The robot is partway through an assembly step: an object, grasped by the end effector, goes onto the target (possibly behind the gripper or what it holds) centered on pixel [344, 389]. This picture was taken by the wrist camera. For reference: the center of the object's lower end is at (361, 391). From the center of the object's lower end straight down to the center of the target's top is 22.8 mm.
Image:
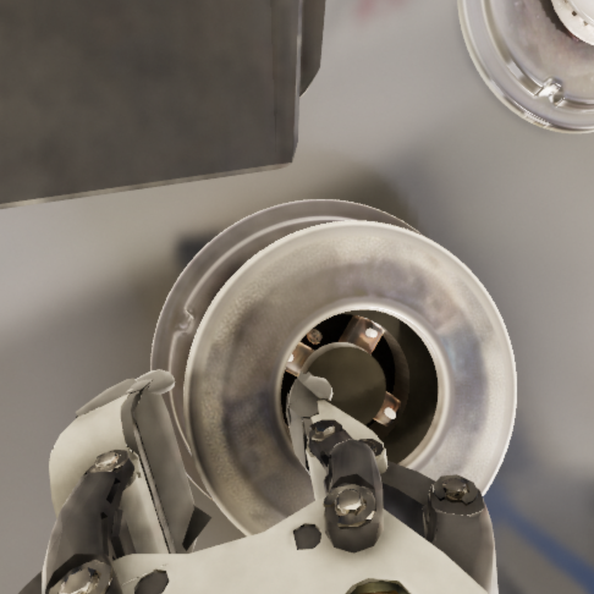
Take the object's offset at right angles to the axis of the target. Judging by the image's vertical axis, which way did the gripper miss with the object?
Up
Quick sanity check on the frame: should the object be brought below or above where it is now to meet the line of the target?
Below
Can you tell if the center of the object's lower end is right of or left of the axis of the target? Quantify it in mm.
1 mm right
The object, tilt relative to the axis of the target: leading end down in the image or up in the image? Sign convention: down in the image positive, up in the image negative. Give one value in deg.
5
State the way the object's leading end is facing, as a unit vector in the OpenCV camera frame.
[-0.18, 0.03, 0.98]
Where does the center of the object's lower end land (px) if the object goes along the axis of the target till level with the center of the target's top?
(346, 377)
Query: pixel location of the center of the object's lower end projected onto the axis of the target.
(359, 406)
